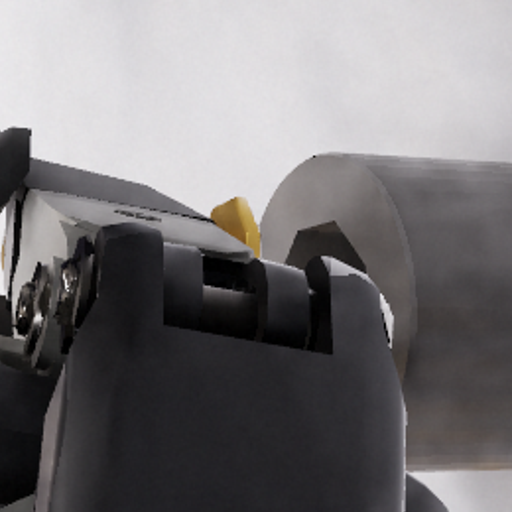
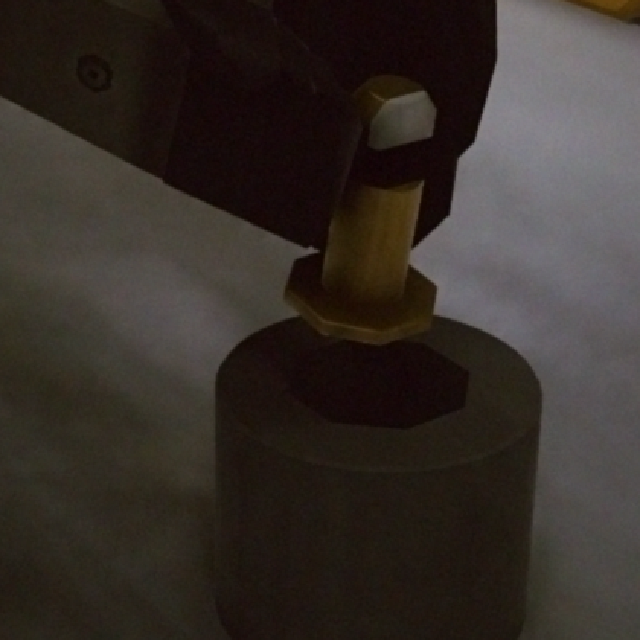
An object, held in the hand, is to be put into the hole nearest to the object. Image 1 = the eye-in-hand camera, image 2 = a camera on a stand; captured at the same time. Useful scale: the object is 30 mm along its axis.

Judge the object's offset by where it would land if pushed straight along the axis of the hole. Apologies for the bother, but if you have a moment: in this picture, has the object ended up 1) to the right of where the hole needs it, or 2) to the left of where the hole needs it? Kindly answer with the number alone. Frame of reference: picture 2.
2

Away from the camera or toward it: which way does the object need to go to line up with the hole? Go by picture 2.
away

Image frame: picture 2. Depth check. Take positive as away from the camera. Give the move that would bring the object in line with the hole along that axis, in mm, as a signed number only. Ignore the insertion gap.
+4

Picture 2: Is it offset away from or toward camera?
Toward

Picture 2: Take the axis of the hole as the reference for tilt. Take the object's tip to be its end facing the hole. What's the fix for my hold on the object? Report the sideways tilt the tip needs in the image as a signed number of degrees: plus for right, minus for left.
6.3°

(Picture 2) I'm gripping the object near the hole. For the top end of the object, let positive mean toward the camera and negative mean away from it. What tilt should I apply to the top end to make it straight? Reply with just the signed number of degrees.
-6.5

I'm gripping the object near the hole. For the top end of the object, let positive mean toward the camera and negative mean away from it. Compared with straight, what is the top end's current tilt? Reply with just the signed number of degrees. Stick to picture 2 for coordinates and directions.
6.5

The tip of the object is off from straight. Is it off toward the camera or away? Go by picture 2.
away
